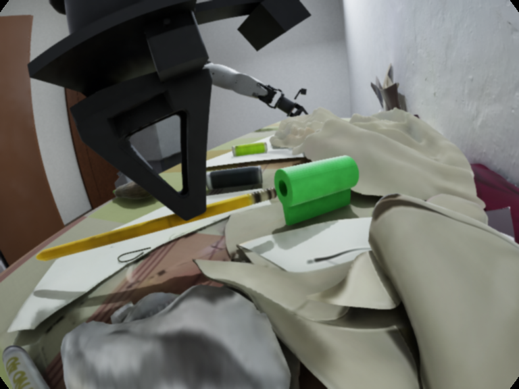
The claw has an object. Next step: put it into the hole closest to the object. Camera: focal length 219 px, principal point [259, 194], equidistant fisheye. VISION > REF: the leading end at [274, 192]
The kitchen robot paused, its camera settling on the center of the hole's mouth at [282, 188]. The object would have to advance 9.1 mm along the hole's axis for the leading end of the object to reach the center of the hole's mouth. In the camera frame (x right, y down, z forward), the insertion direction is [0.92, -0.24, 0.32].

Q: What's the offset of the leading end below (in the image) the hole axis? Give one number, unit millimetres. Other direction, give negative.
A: 1.3
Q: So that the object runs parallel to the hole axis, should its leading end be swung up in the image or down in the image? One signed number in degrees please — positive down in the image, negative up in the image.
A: 1
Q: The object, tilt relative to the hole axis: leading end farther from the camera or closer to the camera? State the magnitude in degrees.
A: Closer, 1 deg
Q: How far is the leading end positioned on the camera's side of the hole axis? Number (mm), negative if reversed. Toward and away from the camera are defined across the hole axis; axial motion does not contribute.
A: 4.7
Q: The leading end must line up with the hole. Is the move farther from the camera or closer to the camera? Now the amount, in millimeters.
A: Farther, 4.7 mm
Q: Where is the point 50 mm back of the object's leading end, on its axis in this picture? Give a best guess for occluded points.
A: [201, 212]
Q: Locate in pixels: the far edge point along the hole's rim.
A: [279, 189]
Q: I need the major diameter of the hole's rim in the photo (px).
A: 18 px
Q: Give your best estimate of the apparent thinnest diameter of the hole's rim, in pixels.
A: 7 px
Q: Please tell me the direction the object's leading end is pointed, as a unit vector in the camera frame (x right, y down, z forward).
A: [0.92, -0.25, 0.31]
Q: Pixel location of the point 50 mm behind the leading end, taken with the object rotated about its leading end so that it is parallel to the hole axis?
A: [201, 211]
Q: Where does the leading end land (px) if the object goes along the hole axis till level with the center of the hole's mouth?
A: [286, 189]
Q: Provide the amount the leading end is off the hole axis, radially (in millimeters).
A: 4.9 mm
